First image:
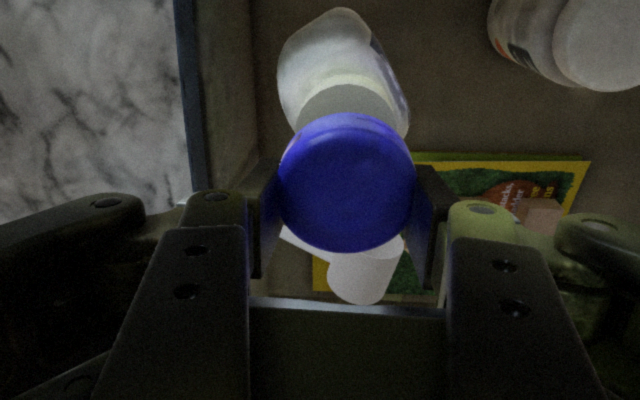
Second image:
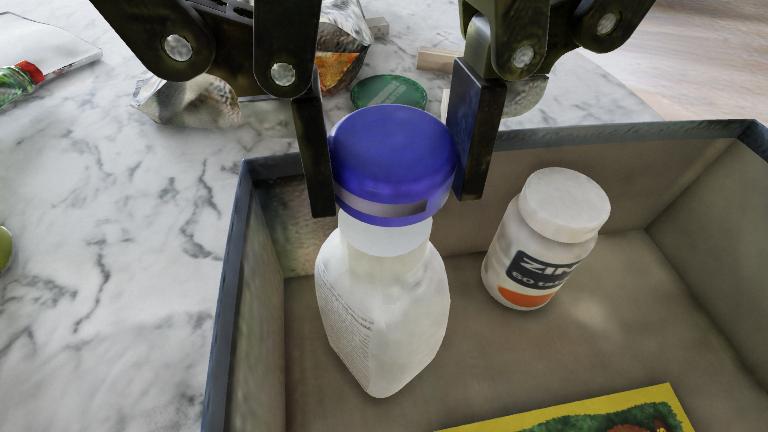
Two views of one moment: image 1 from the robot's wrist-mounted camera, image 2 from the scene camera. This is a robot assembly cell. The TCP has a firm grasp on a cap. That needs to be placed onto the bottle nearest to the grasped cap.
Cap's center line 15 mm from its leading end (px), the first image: (346, 197)
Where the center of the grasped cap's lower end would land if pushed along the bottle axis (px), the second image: (387, 224)
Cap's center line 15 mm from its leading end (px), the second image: (392, 145)
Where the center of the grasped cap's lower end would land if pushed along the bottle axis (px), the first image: (345, 144)

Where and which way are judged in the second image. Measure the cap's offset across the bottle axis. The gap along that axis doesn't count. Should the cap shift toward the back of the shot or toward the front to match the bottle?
Toward the back
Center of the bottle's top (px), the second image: (385, 217)
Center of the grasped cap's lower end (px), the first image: (345, 173)
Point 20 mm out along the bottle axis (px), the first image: (346, 157)
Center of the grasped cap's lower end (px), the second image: (390, 180)

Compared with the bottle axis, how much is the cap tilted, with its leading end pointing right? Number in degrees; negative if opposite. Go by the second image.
0
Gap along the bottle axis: 24.0 mm
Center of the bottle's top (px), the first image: (345, 135)

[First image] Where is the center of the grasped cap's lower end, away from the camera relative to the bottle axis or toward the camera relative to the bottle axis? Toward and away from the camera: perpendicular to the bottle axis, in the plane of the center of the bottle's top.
Away

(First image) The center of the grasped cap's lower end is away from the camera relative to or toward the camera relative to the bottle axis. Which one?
Away
